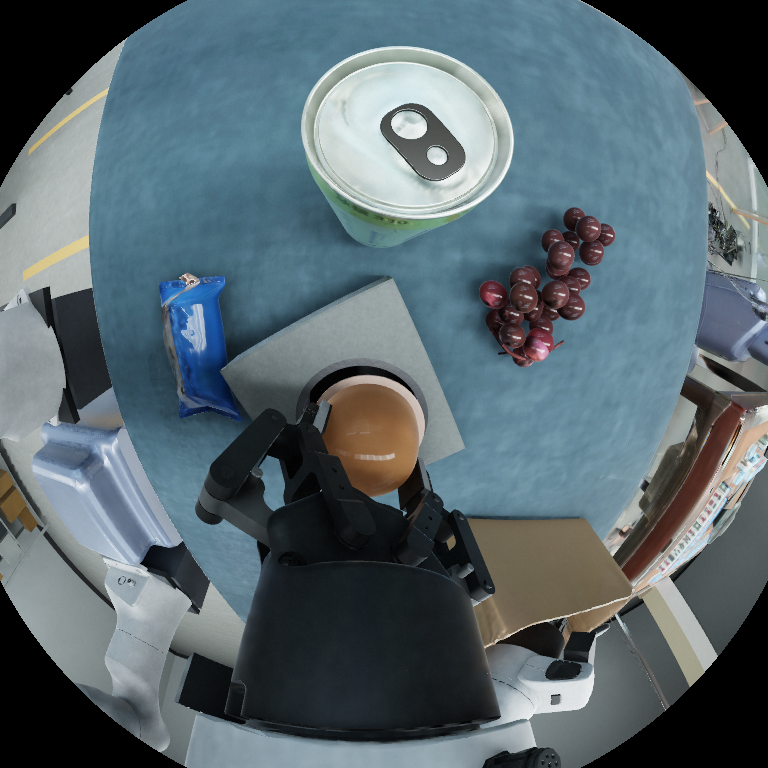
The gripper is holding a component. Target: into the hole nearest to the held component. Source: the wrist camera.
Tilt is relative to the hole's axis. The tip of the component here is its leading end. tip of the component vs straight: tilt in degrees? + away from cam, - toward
+3°
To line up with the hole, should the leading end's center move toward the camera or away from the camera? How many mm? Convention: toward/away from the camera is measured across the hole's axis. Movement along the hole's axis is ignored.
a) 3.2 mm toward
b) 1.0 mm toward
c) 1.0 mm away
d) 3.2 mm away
a
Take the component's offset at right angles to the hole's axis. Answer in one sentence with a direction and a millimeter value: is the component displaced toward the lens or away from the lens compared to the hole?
It is displaced 3.2 mm away from the lens.
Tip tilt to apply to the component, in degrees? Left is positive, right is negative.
+2°
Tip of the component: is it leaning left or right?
Right.
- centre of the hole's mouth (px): [361, 421]
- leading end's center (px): [367, 428]
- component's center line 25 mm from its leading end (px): [367, 447]
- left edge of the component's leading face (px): [311, 428]
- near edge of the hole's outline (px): [360, 365]
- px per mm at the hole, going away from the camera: 1.2
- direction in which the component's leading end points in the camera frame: [-0.04, -0.36, 0.93]
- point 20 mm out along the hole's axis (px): [361, 437]
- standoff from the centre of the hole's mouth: 4.2 mm
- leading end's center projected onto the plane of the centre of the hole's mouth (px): [367, 425]
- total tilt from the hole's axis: 3 deg
